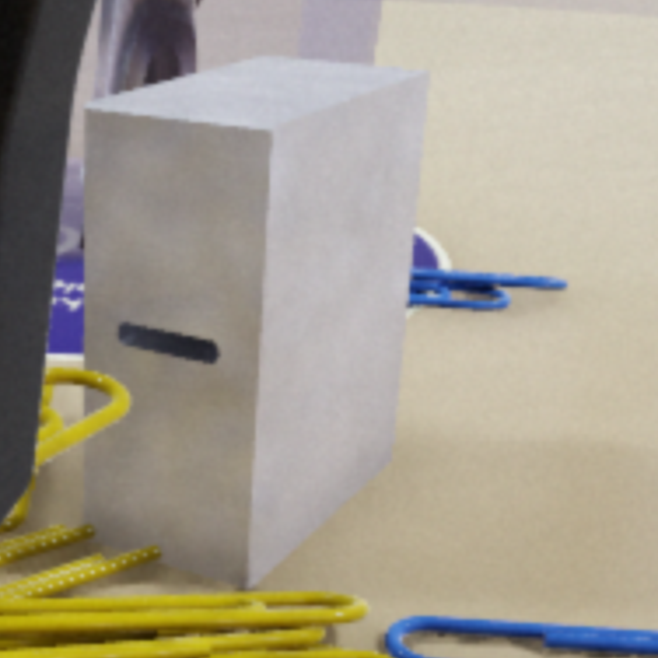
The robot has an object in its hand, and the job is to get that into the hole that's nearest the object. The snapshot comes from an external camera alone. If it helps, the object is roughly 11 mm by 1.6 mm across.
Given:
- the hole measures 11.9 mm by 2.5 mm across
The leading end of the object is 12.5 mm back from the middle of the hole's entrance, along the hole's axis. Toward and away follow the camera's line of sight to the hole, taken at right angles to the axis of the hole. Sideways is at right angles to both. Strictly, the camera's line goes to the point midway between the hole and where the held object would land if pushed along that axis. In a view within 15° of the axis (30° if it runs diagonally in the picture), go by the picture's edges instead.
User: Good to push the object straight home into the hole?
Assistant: Not yet. Turn the object 5 degrees anticlockwise, as seen from its rear end. Then push it straight in.
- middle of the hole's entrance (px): [167, 343]
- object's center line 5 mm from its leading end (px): [72, 395]
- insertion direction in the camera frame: [0.55, -0.32, 0.77]
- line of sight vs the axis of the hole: 35 degrees
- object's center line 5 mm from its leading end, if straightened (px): [72, 395]
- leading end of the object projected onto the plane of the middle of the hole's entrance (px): [169, 342]
